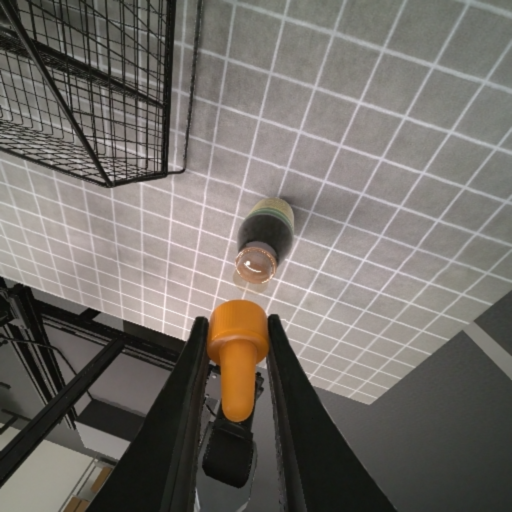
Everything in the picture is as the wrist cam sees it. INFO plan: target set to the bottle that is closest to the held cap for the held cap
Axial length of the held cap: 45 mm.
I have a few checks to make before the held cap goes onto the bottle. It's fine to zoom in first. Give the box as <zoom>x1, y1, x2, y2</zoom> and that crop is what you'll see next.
<zoom>80, 190, 350, 460</zoom>
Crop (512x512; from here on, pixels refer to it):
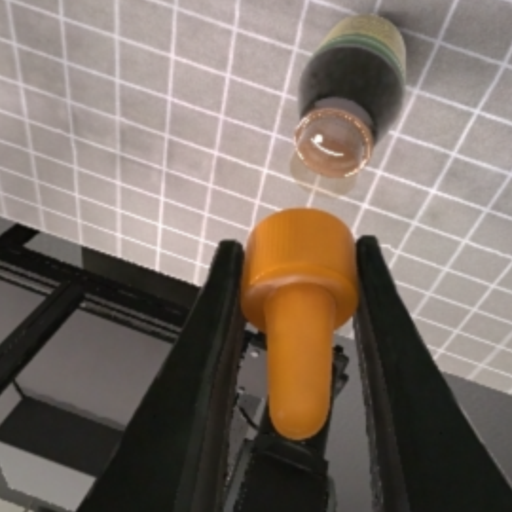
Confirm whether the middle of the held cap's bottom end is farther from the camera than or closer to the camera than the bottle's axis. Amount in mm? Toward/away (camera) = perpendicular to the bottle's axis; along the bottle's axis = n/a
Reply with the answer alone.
farther, 7.7 mm
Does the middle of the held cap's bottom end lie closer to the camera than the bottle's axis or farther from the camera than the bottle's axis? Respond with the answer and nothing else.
farther
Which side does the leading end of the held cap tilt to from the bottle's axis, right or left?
left
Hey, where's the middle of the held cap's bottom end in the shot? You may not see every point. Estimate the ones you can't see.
x=301, y=248
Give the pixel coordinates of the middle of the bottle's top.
x=331, y=149
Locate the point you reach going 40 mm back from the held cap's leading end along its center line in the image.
x=299, y=406
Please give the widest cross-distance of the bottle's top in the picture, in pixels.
68 px
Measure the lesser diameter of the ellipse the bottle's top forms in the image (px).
56 px
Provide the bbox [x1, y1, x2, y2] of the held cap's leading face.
[246, 206, 354, 284]
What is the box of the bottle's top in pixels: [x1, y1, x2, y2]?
[298, 118, 364, 176]
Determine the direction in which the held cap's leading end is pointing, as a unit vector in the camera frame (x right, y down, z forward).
[-0.07, -0.47, 0.88]
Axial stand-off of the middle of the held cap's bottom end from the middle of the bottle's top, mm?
43.8 mm
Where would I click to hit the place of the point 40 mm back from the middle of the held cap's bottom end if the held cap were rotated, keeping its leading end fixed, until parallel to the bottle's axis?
x=249, y=402
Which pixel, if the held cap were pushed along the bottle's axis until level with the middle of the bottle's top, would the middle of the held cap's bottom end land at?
x=329, y=165
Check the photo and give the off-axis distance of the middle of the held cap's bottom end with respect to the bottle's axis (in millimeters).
7.8 mm
